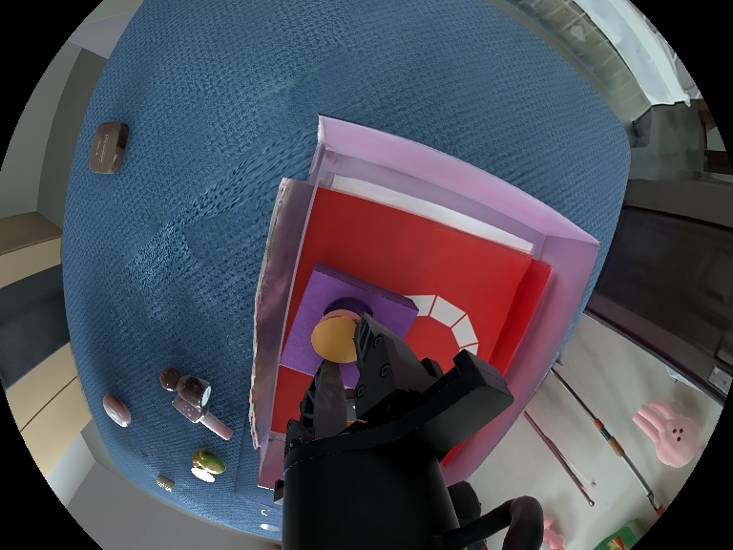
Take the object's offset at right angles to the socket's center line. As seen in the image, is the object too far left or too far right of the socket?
Too far left

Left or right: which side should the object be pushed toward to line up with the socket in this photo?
right

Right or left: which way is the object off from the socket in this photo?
It's off to the left.

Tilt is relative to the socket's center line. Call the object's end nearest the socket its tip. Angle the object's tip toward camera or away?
away
